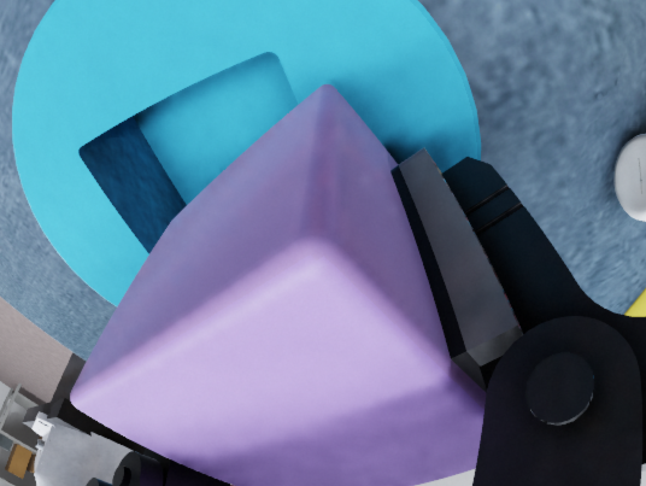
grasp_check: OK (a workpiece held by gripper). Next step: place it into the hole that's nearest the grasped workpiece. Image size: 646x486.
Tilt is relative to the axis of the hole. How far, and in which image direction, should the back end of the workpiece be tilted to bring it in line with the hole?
3° to the right
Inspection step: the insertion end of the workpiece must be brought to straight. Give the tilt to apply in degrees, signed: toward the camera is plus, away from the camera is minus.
3°
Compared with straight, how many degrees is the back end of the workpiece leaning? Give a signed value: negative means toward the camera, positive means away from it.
-3°
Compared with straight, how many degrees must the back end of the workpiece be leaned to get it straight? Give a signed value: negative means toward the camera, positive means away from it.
+3°
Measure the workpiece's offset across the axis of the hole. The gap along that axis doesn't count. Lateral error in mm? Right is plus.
24.9 mm
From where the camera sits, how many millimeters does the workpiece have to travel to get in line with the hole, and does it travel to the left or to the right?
24.9 mm, to the left
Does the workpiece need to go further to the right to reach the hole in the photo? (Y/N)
N
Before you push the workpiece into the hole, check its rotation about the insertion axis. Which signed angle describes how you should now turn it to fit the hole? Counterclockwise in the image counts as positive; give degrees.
-21°
